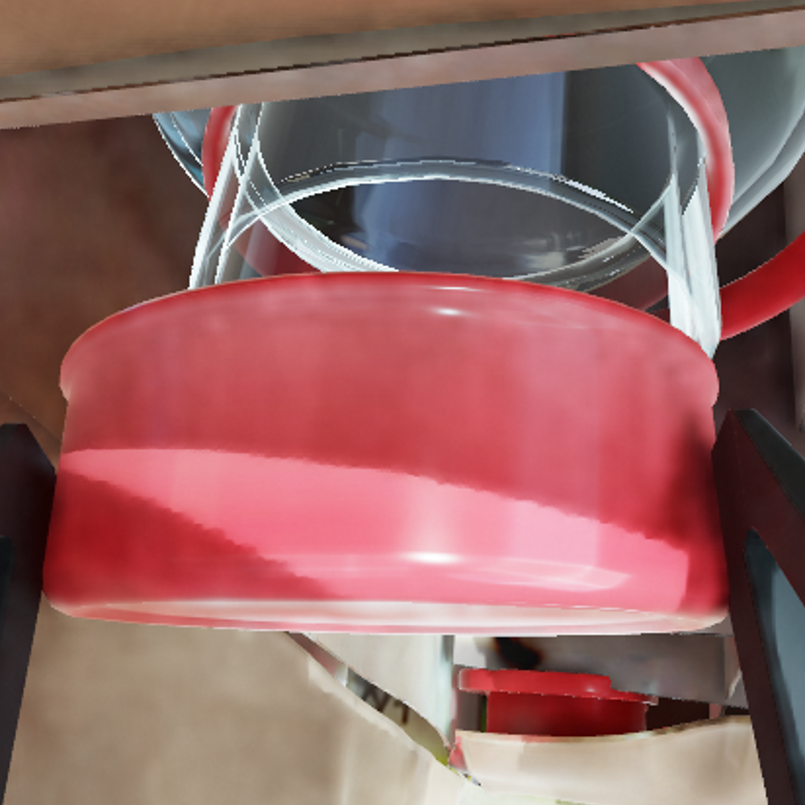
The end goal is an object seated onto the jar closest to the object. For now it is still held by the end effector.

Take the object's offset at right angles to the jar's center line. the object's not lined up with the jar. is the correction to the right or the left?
to the right
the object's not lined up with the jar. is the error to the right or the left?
to the left
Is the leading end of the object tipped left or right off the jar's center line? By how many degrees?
left, 6.4°
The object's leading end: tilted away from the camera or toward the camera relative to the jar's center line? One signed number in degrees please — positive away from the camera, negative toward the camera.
-10.7
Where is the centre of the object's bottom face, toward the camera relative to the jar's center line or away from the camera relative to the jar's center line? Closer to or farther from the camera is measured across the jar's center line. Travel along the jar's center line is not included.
toward
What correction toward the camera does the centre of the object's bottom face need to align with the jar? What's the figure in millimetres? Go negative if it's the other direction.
-4
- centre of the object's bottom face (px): (385, 403)
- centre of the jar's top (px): (442, 347)
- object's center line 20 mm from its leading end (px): (384, 516)
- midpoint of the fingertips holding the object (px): (369, 441)
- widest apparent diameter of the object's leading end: 654 px
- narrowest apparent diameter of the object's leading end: 199 px
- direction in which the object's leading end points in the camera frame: [0.02, -0.93, 0.38]
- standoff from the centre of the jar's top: 15 mm
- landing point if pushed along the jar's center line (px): (395, 331)
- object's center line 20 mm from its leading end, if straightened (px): (371, 510)
